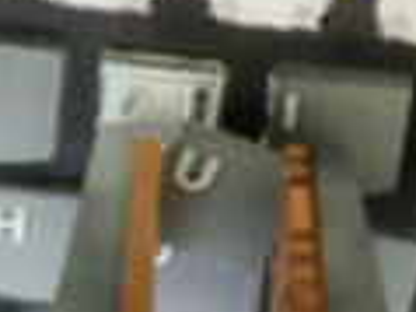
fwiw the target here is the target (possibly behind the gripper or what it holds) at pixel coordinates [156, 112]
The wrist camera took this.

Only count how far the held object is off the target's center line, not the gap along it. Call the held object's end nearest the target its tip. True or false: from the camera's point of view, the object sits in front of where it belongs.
False

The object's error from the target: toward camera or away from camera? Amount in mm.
Away from camera, 5 mm.

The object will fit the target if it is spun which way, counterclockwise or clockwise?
counterclockwise

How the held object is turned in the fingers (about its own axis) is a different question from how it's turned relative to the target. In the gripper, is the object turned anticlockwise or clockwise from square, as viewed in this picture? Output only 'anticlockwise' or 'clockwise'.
clockwise

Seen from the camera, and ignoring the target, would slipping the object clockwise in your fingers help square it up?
No

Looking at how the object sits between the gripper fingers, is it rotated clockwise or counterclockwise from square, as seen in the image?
Clockwise

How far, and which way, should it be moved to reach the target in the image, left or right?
8 mm left

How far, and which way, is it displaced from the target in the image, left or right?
8 mm right

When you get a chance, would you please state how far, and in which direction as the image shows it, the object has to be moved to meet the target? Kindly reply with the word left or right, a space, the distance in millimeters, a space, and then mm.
left 8 mm
